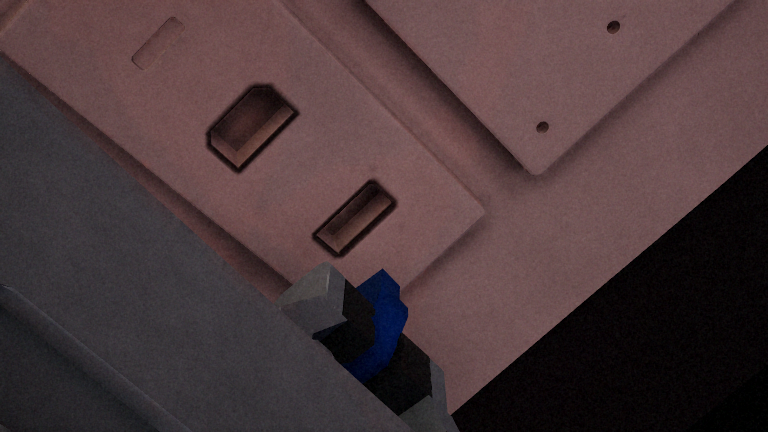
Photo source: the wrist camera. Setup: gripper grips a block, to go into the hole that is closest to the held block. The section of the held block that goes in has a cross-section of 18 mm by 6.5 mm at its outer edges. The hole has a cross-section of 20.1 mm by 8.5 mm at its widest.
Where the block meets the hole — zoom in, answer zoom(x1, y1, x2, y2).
zoom(180, 130, 480, 430)
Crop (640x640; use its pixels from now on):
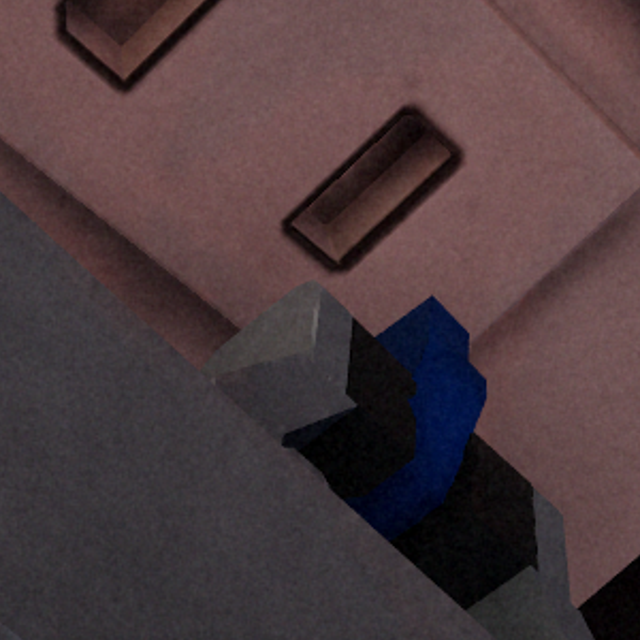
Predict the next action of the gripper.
Tilt the block's tail end 12.6° to the right, pivoting on its leading end. Move the block 4 mm to the right and 6 mm toward the viewer. Then push it straight in.
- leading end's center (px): x=390, y=358
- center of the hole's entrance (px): x=372, y=191
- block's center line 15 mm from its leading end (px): x=382, y=438
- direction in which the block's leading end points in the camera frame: [0.03, -0.46, 0.88]
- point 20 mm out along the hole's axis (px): x=400, y=269
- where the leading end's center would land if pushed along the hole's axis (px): x=353, y=243
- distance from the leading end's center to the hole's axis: 7 mm
